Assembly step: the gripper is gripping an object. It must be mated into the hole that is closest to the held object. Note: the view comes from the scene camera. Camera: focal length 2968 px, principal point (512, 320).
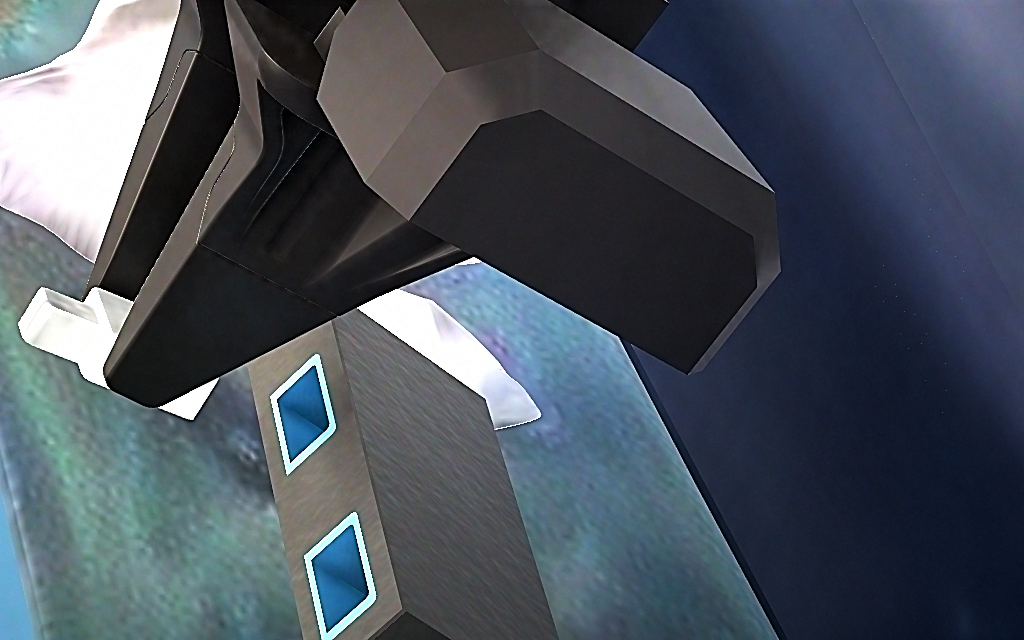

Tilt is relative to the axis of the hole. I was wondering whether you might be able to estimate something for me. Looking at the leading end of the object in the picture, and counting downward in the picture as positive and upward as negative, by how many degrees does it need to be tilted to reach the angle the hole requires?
+10.9°
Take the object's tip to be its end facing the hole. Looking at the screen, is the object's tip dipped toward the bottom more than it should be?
No
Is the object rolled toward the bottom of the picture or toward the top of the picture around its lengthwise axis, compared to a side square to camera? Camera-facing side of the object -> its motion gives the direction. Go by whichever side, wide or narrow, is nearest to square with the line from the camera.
down
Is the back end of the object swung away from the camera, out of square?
Yes
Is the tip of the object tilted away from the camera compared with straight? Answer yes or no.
no
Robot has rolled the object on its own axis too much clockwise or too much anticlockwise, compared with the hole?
anticlockwise
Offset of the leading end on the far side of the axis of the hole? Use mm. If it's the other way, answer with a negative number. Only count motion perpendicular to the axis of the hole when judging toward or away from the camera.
-2
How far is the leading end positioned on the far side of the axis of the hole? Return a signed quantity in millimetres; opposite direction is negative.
-2
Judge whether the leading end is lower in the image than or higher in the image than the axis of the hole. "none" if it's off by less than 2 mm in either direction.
lower
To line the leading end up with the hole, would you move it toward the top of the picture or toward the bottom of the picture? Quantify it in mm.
4 mm up
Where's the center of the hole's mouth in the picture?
(302, 412)
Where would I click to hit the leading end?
(198, 374)
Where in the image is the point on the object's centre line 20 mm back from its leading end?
(96, 333)
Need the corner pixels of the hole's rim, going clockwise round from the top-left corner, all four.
(276, 399), (315, 363), (330, 426), (290, 463)
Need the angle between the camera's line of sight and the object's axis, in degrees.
65.1
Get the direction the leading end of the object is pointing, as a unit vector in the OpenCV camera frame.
[0.79, 0.35, 0.50]
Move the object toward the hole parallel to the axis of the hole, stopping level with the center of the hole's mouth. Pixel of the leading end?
(293, 437)
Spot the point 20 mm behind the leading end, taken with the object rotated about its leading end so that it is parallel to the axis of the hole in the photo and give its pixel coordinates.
(109, 314)
